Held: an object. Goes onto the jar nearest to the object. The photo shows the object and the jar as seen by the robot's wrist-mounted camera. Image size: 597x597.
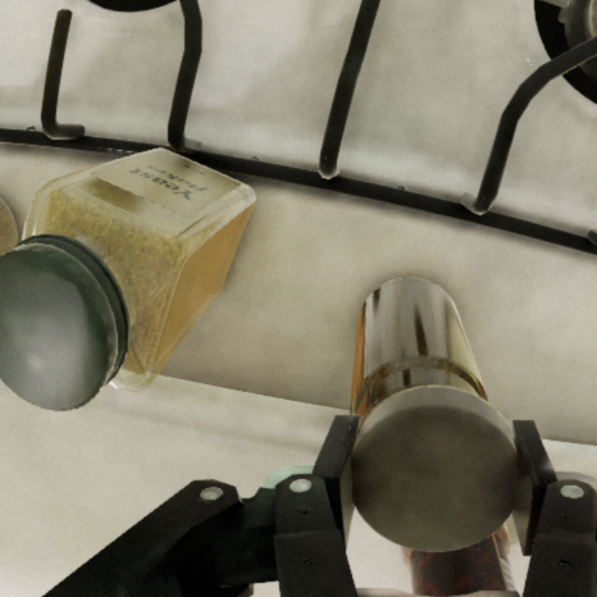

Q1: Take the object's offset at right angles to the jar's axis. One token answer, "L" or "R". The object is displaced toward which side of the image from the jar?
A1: R

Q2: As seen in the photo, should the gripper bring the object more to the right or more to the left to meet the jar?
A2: It should bring it more to the left.

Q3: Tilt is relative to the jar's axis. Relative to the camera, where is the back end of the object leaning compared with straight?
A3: Toward the camera

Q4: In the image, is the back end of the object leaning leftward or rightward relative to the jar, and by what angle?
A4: Leftward, 4.5°
